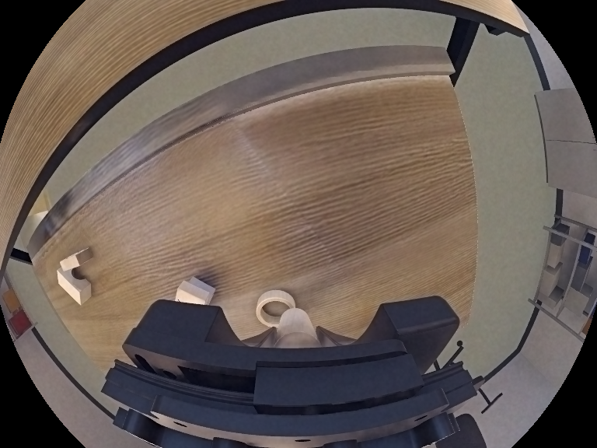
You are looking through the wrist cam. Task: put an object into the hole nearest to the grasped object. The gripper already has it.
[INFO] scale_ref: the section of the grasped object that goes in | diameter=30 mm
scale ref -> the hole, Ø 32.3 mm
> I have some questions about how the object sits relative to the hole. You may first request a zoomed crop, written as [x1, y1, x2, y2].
[240, 240, 400, 400]
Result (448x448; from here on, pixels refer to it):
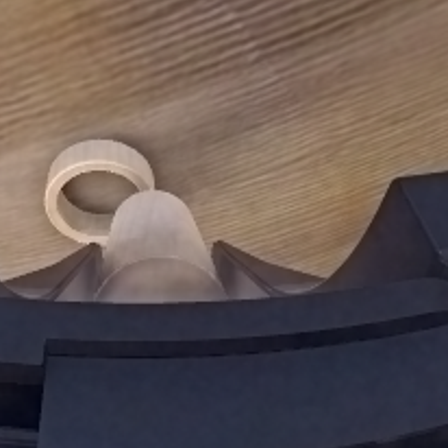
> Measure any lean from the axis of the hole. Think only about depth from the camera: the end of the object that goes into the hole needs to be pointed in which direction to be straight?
Toward the camera
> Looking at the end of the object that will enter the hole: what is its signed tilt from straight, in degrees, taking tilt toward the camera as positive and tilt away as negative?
-28.4°
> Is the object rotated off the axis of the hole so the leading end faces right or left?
Right
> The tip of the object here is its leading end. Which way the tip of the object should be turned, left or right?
It should be turned to the left.
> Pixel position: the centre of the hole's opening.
(99, 206)
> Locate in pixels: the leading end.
(153, 230)
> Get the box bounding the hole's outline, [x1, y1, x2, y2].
[55, 171, 144, 238]
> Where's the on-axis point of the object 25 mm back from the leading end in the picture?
(154, 247)
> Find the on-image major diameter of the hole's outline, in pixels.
89
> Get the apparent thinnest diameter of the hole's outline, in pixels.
67
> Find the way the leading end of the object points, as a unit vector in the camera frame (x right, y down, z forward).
[-0.03, 0.24, 0.97]
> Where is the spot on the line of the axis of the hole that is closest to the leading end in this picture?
(99, 229)
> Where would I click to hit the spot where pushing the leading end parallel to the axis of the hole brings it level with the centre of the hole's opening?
(151, 206)
